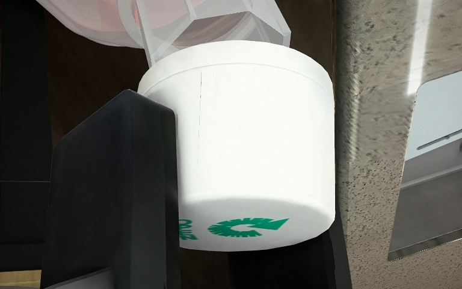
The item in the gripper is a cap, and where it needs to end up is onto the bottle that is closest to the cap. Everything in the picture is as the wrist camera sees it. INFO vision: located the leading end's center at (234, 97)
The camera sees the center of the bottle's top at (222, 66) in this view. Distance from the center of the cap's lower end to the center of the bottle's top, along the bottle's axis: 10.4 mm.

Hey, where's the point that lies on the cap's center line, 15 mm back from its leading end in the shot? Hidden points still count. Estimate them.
(236, 178)
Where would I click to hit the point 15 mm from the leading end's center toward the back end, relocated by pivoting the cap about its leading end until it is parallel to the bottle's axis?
(260, 165)
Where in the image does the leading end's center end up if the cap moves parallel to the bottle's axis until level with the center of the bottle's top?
(219, 57)
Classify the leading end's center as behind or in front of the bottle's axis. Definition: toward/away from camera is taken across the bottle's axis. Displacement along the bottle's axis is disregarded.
in front
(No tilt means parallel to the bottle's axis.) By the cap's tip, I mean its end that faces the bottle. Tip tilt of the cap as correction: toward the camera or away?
As correction, the tip should be tilted 10° away from the camera.
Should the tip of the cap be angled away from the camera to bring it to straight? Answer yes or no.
yes
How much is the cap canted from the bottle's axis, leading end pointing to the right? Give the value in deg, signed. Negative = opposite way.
17
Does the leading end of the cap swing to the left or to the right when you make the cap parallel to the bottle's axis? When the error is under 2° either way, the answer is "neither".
left
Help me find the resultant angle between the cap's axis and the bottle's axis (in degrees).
20
